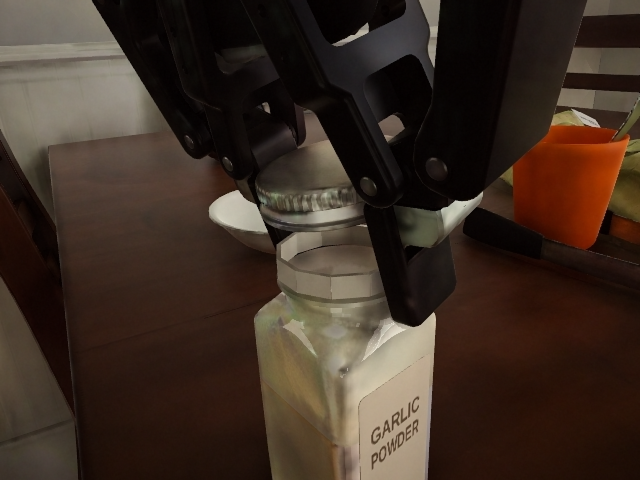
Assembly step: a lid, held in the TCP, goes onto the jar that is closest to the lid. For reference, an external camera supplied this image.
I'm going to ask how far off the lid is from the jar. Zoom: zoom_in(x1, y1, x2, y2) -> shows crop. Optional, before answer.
zoom_in(220, 130, 440, 350)
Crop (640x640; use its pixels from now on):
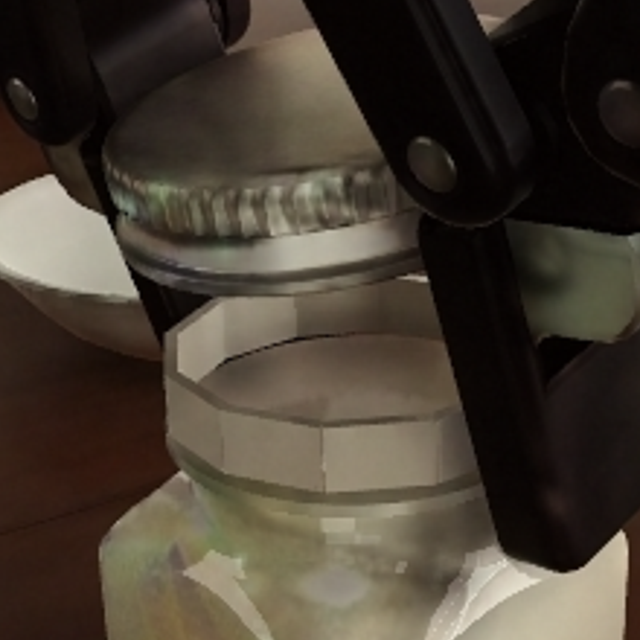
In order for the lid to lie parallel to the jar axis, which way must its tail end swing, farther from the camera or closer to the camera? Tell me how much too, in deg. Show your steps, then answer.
If it were straight, the lid would be seen about 73° from end-on
It's seen about 68° from end-on
Its tail end leans 73 - 68 = 5° closer to the camera, so its leading end points farther from the camera
Answer: 5° farther
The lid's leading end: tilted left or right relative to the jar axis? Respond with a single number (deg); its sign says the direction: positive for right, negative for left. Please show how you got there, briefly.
Leading end at (348, 188)
10 mm back along its center line: (326, 88)
If it were straight, that would be at (344, 83)
The difference has a component of 17.9 px left
At about 10.92 px/mm, that's 17.9 / 10.92 = 1.6 mm
Its tail end leans asin(1.6 / 10) = 9° that way, so its leading end points right
Answer: 9
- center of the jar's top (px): (354, 339)
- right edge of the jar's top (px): (549, 333)
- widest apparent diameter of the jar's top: 387 px
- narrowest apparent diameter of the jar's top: 153 px
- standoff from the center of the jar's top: 15.5 mm
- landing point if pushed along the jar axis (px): (352, 339)
